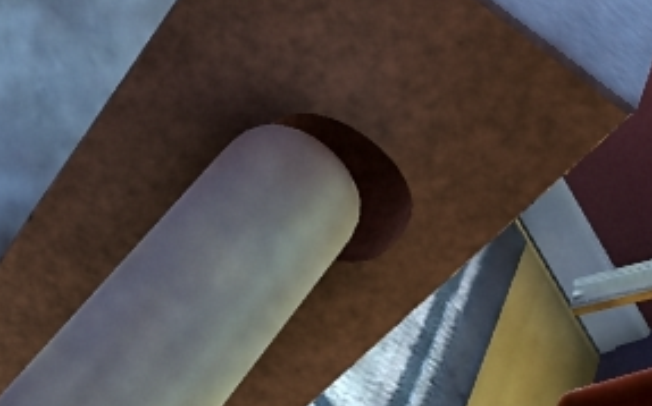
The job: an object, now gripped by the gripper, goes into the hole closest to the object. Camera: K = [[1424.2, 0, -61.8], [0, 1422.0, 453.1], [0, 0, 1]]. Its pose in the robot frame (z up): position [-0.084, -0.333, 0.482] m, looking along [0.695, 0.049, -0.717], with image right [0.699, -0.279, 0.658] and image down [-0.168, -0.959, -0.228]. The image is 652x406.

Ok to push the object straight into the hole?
No. Tilt the object's back end 6° right and 8° closer to the camera, pivoting on its leading end. Shift the object 2.0 mm right and 1.9 mm farther from the camera. Then guide it straight in.
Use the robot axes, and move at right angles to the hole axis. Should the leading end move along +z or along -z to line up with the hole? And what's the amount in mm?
-z, 0.5 mm
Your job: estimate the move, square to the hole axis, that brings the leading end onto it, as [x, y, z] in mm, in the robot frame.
[1.3, -2.3, -0.5]
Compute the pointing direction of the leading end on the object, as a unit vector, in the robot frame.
[0.86, 0.48, 0.16]
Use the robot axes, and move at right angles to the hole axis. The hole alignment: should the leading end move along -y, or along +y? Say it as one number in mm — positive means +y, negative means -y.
-2.3
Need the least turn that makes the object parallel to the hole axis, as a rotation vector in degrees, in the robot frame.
[-5, 8, 1]
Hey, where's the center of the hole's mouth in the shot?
[327, 189]
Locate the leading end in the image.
[308, 167]
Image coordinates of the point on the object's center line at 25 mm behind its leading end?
[137, 375]
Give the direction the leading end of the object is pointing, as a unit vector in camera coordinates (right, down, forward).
[0.58, -0.64, 0.51]
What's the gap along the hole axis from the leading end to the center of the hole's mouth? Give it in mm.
1.4 mm
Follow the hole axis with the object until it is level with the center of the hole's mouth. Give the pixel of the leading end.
[314, 157]
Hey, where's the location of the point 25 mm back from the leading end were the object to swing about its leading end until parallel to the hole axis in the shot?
[187, 364]
